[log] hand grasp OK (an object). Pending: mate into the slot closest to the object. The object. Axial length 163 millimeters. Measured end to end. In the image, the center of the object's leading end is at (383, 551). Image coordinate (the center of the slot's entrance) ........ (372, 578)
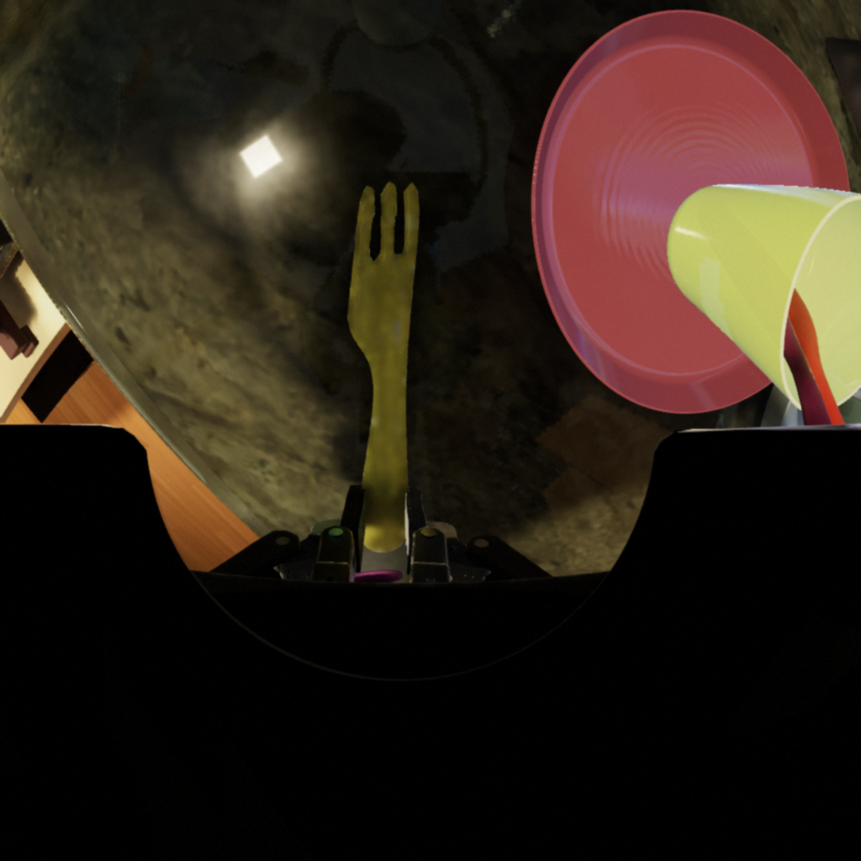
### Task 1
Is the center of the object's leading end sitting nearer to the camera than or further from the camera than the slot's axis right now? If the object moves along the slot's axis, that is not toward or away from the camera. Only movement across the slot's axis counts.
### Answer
further

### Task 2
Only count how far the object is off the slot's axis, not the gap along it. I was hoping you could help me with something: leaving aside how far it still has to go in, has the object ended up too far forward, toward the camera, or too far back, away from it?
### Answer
back

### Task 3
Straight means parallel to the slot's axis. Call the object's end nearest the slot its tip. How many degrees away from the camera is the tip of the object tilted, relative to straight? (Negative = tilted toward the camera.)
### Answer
-4°

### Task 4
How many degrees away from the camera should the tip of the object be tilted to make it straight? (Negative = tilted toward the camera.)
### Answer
4°

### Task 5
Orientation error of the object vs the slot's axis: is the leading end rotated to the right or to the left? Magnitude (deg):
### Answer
7 deg left

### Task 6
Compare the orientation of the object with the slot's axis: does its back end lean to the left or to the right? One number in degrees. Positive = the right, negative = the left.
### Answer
7

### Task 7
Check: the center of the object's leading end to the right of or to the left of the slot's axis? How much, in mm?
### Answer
9 mm right

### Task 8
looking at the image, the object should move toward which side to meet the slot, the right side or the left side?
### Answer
the left side
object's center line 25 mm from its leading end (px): (382, 513)
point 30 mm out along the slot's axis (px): (363, 541)
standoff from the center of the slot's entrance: 16 mm
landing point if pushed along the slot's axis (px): (387, 569)
